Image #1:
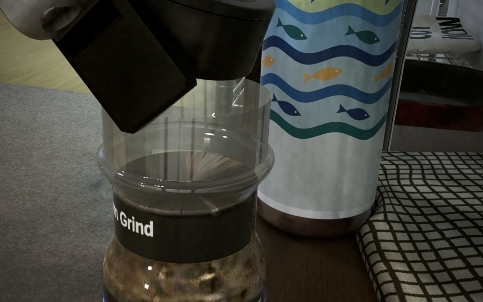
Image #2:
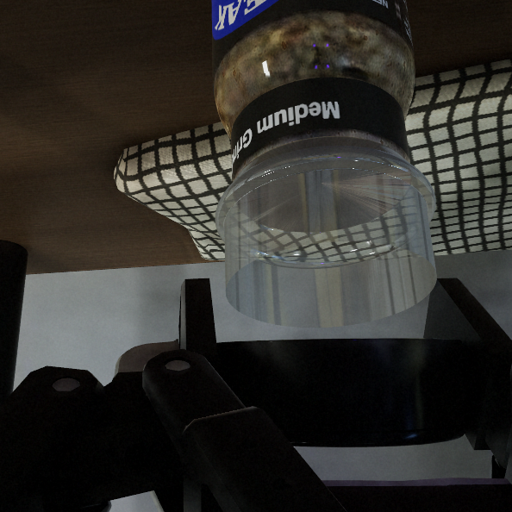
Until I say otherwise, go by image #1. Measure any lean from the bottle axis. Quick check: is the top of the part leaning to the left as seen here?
No.

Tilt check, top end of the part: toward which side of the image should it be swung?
Left

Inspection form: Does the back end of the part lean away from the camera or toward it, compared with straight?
The back end leans 7.3° toward the camera.

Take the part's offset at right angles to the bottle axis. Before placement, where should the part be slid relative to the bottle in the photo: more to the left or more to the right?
It should be slid more to the right.

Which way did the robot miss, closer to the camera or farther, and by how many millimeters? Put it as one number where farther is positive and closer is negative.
+1.4 mm

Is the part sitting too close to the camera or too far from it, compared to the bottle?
Too far
